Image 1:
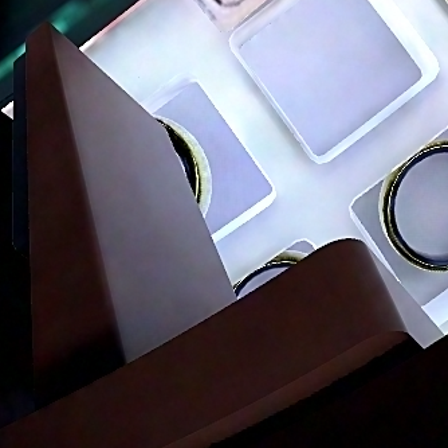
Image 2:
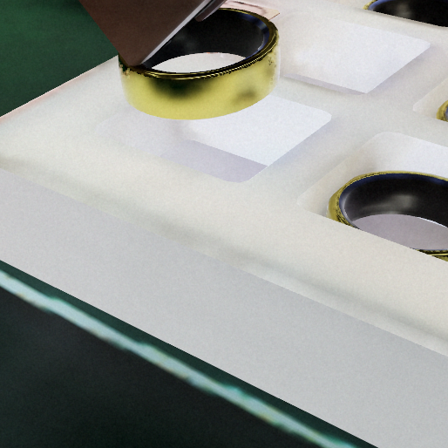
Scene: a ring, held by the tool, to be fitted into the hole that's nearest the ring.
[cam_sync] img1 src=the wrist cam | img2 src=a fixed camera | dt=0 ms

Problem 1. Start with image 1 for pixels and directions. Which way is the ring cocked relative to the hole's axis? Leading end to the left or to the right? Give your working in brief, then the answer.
Leading end at (144, 184)
10 mm back along its center line: (122, 188)
If it were straight, that would be at (130, 188)
The difference has a component of 8.1 px to the left
At about 6.34 px/mm, that's 8.1 / 6.34 = 1.3 mm
Its rear end leans asin(1.3 / 10) = 7° that way, so its leading end points to the right
Answer: Right
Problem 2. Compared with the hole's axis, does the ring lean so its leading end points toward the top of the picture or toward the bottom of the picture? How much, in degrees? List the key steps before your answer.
Leading end at (144, 184)
10 mm back along its center line: (122, 188)
If it were straight, that would be at (130, 188)
The difference has a component of 0.2 px toward the bottom of the picture
At about 6.53 px/mm, that's 0.2 / 6.53 = 0.0 mm
Its rear end leans asin(0.0 / 10) = 0° that way
Answer: 0°
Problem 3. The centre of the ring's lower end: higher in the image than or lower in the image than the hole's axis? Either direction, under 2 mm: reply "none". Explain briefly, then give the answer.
Leading end at (144, 184), hole at (171, 177)
Gap along the axis ≈ 7.3 mm
Pushed straight in, it lands at (154, 181)
Its miss has a component of 4.7 px toward the bottom of the picture
Scale that way ≈ 5.66 px/mm
Offset = 4.7 / 5.66 = 0.8 mm
Answer: none
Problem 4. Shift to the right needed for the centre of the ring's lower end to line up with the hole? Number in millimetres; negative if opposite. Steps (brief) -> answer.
Leading end at (144, 184), hole at (171, 177)
Gap along the axis ≈ 7.3 mm
Pushed straight in, it lands at (154, 181)
Its miss has a component of 16.8 px to the left
Scale that way ≈ 5.54 px/mm
Offset = 16.8 / 5.54 = 3.0 mm
Answer: 3.0
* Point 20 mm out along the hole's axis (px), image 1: (145, 184)
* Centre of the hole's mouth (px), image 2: (212, 122)
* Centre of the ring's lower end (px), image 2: (199, 83)
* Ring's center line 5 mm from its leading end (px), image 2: (197, 52)
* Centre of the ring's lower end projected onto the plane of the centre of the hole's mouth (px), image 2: (196, 127)
